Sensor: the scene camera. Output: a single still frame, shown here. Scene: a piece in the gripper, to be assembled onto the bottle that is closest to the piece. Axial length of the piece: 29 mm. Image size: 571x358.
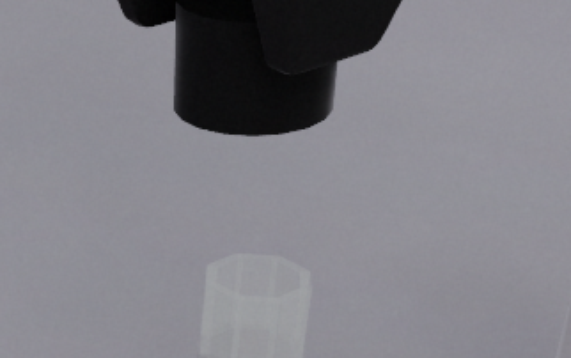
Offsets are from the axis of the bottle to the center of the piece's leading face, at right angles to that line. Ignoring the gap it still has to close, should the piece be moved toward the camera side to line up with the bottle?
No
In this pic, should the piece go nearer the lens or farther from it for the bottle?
Farther
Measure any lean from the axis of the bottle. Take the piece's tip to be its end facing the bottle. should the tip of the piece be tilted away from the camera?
no
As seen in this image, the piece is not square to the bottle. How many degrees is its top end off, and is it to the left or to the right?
1.7 degrees, to the left
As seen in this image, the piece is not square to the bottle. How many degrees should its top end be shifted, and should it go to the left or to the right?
1.7 degrees, to the right
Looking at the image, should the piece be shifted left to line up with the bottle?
No
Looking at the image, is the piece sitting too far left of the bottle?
Yes
